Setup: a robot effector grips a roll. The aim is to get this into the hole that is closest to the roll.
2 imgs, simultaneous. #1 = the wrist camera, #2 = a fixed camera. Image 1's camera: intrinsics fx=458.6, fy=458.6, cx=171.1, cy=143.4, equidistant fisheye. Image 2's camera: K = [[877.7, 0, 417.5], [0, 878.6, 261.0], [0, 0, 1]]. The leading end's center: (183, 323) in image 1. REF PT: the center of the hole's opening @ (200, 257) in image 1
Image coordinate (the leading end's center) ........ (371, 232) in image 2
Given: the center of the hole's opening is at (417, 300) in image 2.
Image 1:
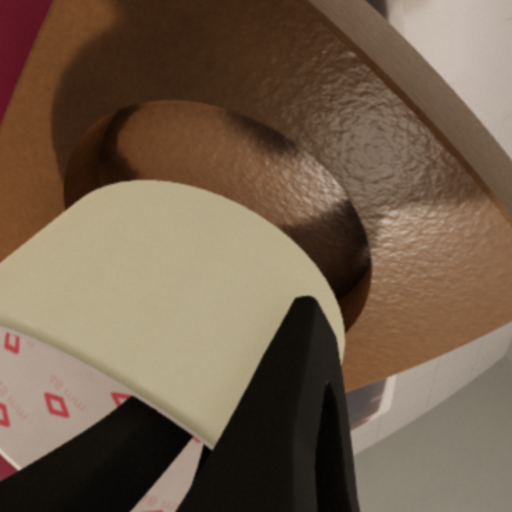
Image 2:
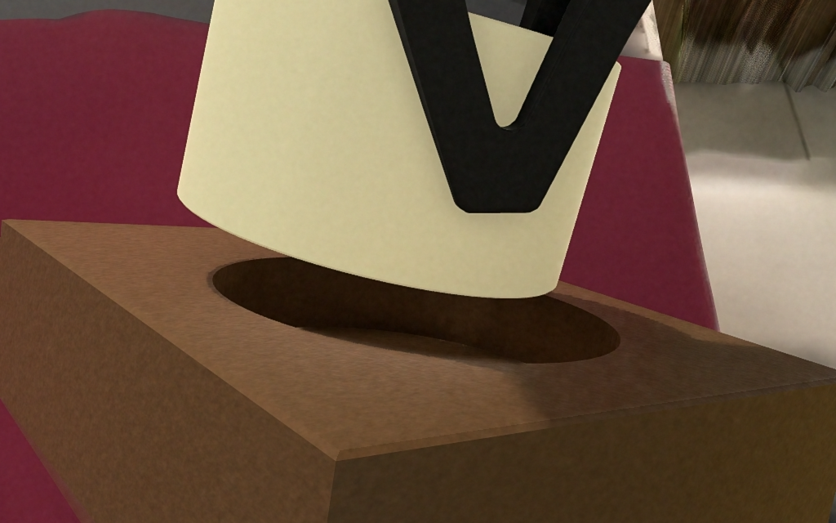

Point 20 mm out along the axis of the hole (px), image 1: (167, 310)
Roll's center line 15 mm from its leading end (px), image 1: (157, 361)
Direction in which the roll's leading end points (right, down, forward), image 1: [0.42, -0.36, 0.83]
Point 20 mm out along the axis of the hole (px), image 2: (431, 211)
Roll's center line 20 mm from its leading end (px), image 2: (392, 145)
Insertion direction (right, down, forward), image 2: [-0.15, 0.98, 0.16]
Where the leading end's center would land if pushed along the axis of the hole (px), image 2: (362, 289)
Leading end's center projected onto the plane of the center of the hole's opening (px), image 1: (202, 290)

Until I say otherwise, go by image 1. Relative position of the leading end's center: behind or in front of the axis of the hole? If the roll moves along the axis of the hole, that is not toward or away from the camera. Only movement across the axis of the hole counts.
Behind

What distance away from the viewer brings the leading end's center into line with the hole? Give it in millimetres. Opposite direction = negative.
-11.7

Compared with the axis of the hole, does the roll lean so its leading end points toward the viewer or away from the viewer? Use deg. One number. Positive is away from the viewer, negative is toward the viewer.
+6.3

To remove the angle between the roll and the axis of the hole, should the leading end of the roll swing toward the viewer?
Yes
